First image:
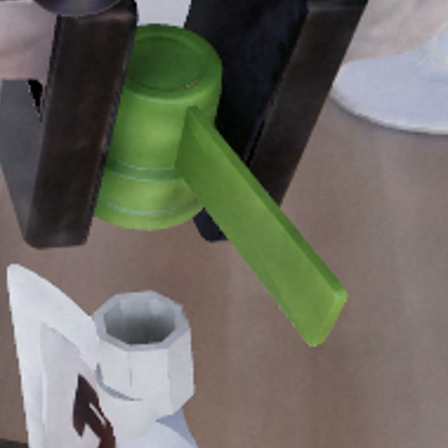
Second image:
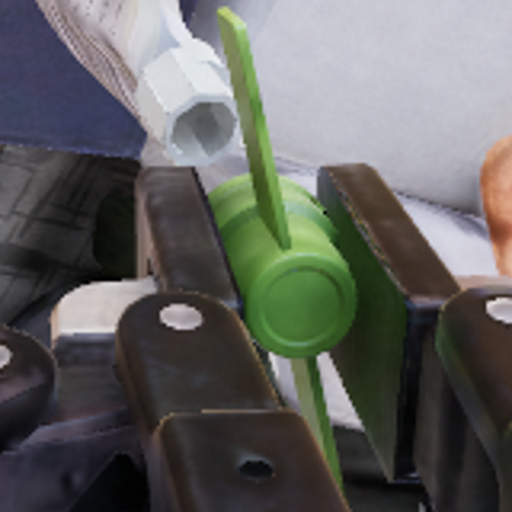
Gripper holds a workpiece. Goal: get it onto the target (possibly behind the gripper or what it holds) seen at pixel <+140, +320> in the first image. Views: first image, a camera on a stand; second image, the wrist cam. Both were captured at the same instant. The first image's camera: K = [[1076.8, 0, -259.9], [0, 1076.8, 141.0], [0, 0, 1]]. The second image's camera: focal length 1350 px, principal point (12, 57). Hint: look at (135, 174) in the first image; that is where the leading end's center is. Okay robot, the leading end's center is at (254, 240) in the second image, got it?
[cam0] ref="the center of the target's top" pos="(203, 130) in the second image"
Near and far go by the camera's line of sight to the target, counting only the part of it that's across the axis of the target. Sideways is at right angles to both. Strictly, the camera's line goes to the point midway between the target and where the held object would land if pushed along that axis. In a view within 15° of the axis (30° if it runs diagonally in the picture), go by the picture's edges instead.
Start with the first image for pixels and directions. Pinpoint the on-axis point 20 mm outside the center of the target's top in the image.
(129, 201)

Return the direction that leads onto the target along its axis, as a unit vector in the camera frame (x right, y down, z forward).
[0.25, 0.83, 0.49]

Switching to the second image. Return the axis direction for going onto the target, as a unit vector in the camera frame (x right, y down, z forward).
[-0.22, -0.50, 0.84]

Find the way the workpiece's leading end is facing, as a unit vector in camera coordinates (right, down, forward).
[-0.10, -0.24, 0.97]

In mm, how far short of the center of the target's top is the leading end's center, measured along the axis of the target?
23.2 mm

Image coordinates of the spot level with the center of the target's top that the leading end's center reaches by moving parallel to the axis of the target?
(193, 137)

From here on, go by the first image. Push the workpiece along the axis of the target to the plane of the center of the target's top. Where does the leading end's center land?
(148, 313)

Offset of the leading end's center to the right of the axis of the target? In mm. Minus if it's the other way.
1.1

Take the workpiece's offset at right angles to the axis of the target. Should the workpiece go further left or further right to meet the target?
left

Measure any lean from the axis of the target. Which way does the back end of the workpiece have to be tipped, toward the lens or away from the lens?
Away from the lens

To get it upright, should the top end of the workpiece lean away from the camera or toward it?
away

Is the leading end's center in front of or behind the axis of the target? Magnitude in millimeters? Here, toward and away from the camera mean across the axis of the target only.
Behind, 1.3 mm

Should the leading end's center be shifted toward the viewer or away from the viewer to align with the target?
Toward

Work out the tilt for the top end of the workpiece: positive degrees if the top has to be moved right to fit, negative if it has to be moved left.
-10°
